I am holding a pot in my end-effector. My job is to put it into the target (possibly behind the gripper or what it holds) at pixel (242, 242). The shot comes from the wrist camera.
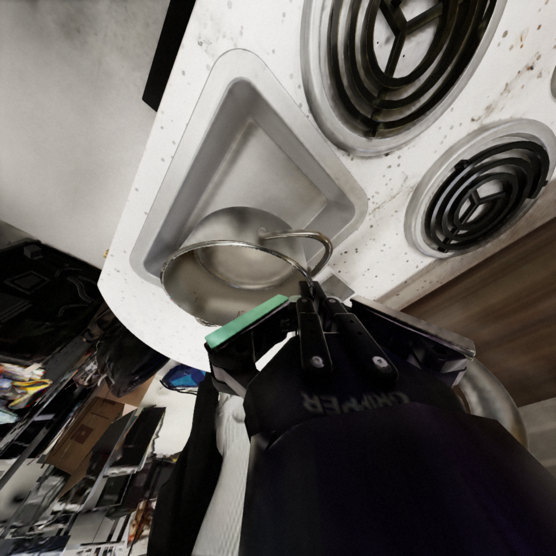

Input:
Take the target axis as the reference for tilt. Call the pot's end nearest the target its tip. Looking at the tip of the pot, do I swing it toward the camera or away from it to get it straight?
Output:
Away
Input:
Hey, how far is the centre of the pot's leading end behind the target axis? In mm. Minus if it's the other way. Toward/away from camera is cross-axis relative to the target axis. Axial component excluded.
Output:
2
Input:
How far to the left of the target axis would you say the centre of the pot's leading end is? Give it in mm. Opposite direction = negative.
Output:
-12
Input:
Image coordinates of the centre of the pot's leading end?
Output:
(250, 253)
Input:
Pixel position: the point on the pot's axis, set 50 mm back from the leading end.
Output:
(243, 289)
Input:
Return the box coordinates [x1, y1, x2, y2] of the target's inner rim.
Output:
[139, 66, 361, 322]
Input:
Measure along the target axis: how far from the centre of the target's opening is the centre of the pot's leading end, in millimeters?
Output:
Hard to tell at this size: roughly 13 to 36 mm. A closer look would settle it.
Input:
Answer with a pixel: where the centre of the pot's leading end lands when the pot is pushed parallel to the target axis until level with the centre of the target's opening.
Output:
(251, 246)
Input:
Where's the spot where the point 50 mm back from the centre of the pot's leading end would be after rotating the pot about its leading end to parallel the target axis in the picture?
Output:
(244, 278)
